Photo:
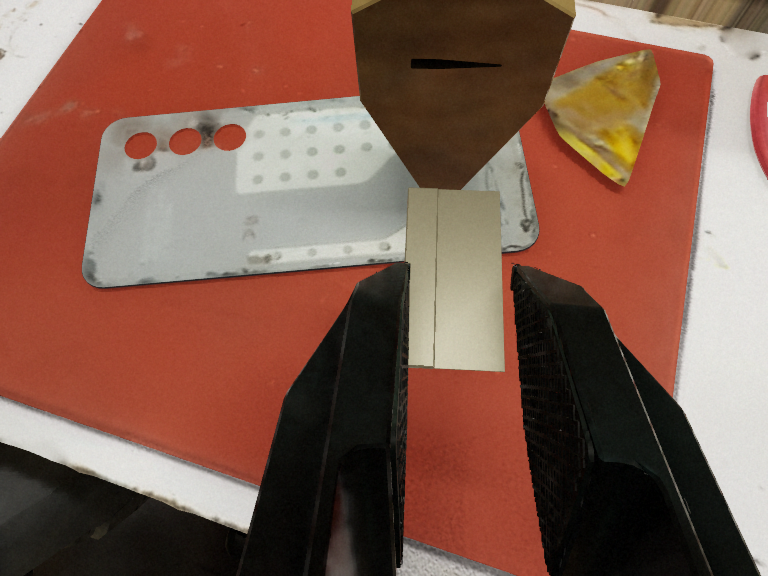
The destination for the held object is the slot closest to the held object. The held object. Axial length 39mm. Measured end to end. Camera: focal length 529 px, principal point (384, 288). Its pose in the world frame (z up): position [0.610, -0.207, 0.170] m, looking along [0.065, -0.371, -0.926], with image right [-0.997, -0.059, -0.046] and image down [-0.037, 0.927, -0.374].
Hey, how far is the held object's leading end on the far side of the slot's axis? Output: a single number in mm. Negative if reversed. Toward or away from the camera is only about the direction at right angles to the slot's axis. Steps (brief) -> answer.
Leading end at (453, 190), slot at (456, 64)
Gap along the axis ≈ 33.0 mm
Pushed straight in, it lands at (455, 70)
Its miss has a component of 5.7 px further from the camera
Scale that way ≈ 3.23 px/mm
Offset = 5.7 / 3.23 = 1.8 mm
Answer: 1.8
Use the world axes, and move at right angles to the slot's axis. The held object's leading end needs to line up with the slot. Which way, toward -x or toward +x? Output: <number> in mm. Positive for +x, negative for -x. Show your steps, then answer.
Move to the right ≈ 0.2 mm, along [-1.00, 0.00, 0.07]
Move further from the camera ≈ -1.8 mm, along [-0.07, 0.00, -1.00]
x: 0.2 × -1.0 + -1.8 × -0.07 = -0.1 mm
Answer: -0.1
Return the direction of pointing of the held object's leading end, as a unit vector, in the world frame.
[0.00, -1.00, -0.01]
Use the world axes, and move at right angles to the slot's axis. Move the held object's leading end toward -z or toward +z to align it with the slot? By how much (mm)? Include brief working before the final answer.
Move to the right ≈ 0.2 mm, along [-1.00, 0.00, 0.07]
Move further from the camera ≈ -1.8 mm, along [-0.07, 0.00, -1.00]
z: 0.2 × 0.07 + -1.8 × -1.0 = 1.8 mm
Answer: +z, 1.8 mm
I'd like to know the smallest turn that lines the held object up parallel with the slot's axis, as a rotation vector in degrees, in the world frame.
[0, 0, 0]
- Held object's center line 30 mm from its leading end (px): (452, 323)
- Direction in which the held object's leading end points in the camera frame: [0.06, -0.92, 0.38]
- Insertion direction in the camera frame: [0.06, -0.93, 0.37]
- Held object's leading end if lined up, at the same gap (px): (454, 185)
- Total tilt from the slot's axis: 0°
